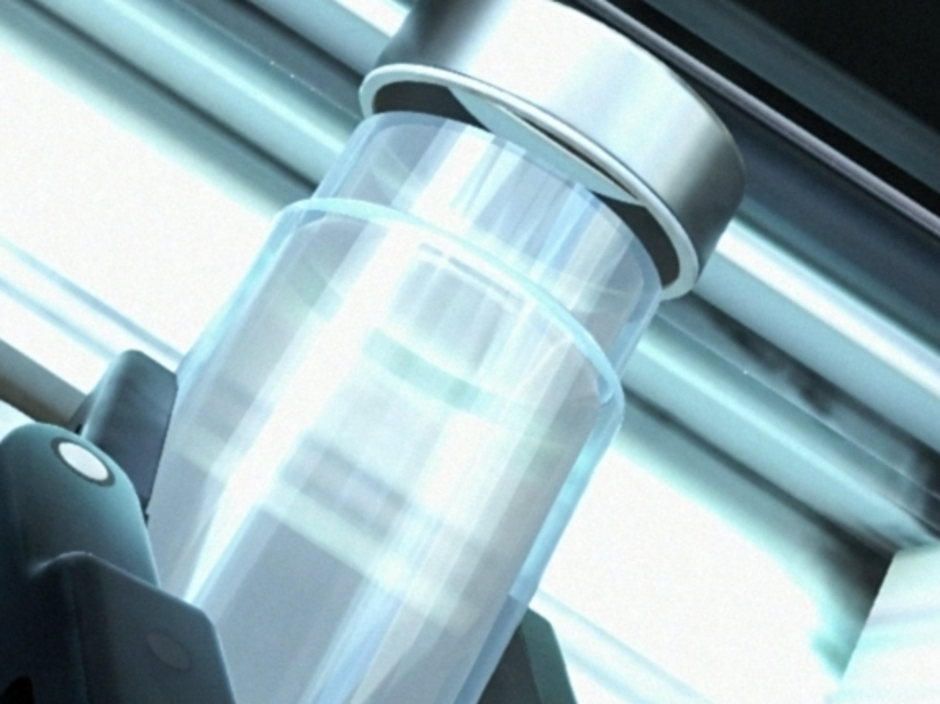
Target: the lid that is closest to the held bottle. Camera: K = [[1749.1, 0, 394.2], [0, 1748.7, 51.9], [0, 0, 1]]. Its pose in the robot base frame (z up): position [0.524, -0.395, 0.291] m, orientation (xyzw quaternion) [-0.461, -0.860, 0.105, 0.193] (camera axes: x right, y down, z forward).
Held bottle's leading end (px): (502, 221)
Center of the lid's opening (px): (522, 189)
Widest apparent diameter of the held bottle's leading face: 350 px
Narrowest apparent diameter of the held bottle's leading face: 138 px
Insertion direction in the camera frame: [0.52, -0.78, 0.36]
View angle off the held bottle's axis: 67 deg
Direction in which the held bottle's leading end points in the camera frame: [0.48, -0.76, 0.44]
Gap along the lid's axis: 6.2 mm
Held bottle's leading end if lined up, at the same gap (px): (495, 233)
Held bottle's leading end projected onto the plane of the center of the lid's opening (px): (529, 176)

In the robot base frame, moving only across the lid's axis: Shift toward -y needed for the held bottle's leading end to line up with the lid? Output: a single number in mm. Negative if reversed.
-0.6

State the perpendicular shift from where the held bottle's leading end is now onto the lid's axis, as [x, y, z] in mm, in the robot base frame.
[-0.4, 0.6, -5.1]

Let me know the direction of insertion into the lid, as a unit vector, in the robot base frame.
[-1.00, 0.00, 0.07]

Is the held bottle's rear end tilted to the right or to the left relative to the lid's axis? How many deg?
1 deg right

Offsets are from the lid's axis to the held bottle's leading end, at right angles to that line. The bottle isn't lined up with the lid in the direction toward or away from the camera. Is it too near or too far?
Too near

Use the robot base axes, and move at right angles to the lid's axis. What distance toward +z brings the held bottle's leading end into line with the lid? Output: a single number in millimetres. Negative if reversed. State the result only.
-5.1

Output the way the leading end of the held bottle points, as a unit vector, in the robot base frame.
[-1.00, -0.02, -0.02]

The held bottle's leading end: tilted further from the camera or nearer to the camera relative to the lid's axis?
Further
